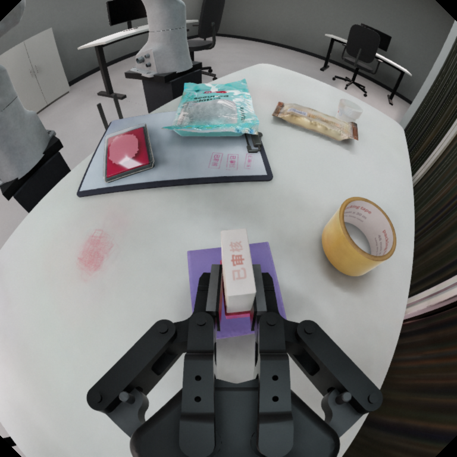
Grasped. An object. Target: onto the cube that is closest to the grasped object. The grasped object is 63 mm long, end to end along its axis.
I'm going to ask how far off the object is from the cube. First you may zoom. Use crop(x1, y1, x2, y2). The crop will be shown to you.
crop(170, 200, 360, 390)
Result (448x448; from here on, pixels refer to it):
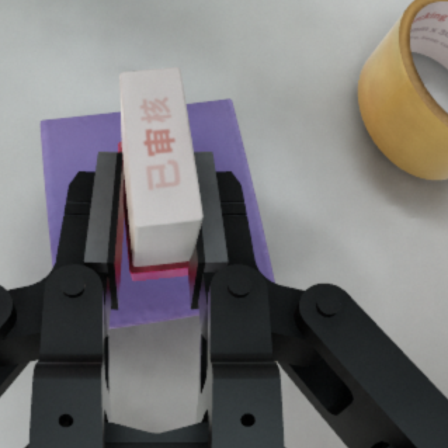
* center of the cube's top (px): (154, 208)
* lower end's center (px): (154, 218)
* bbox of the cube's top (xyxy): [38, 96, 279, 333]
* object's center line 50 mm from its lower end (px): (157, 164)
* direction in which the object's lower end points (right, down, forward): [0.02, 0.51, 0.86]

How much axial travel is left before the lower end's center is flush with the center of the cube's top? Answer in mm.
Hard to tell when looking along the axis: about 0 to 15 mm. A side view would settle it.
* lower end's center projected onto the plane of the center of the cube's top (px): (154, 220)
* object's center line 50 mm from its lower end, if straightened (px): (173, 165)
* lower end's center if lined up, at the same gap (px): (155, 205)

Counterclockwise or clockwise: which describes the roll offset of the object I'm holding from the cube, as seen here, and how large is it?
Clockwise, 2.9°.

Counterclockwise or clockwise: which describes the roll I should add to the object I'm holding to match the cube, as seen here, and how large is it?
Counterclockwise, 2.9°.

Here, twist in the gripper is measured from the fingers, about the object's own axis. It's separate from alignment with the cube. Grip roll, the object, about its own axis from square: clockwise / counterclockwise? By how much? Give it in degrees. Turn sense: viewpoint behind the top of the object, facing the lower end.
counterclockwise, 6.4°

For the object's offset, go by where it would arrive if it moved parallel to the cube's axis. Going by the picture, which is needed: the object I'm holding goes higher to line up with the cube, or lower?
higher

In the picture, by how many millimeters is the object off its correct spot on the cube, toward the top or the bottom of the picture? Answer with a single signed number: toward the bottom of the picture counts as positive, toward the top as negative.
+4.0 mm
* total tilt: 3.8°
